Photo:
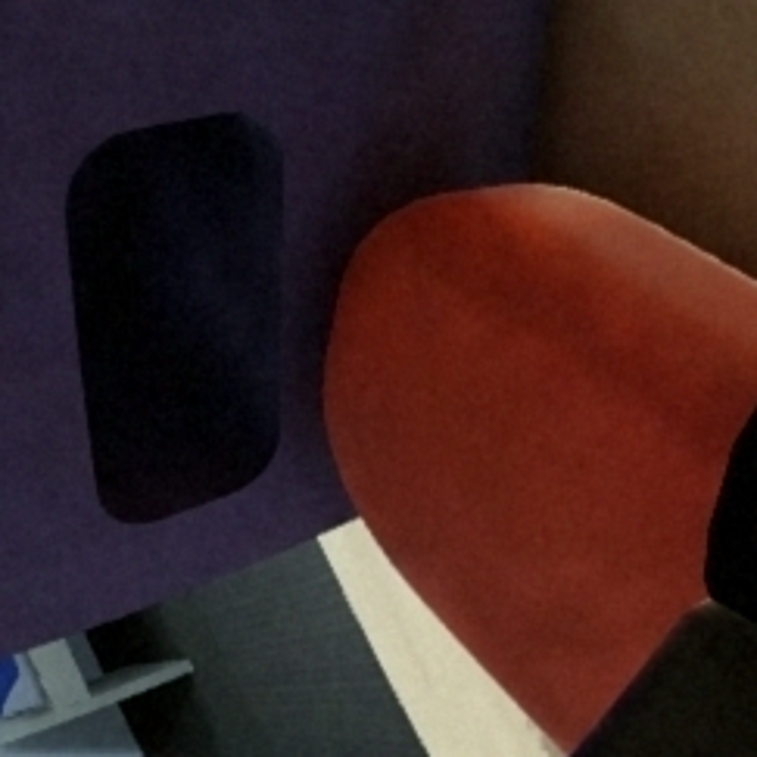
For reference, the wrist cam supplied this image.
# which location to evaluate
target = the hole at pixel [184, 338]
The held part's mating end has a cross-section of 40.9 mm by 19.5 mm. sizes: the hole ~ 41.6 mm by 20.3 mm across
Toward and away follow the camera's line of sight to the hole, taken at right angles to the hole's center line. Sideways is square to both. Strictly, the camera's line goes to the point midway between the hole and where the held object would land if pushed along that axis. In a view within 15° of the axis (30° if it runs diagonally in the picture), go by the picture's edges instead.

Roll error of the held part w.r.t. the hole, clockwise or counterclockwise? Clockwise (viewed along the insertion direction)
clockwise
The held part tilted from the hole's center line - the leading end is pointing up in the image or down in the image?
up
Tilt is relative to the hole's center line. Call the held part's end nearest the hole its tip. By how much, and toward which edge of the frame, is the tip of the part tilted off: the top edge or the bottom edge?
4° toward the top edge
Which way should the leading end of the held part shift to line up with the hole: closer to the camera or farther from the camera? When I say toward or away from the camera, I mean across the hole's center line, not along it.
closer
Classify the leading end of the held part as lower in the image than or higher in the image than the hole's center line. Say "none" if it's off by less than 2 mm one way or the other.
higher
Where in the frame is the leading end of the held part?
(394, 305)
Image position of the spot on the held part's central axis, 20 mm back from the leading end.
(527, 422)
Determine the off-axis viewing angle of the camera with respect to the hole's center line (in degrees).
41
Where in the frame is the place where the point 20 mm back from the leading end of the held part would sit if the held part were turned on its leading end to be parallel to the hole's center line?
(536, 406)
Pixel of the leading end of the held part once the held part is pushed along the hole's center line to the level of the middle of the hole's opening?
(378, 293)
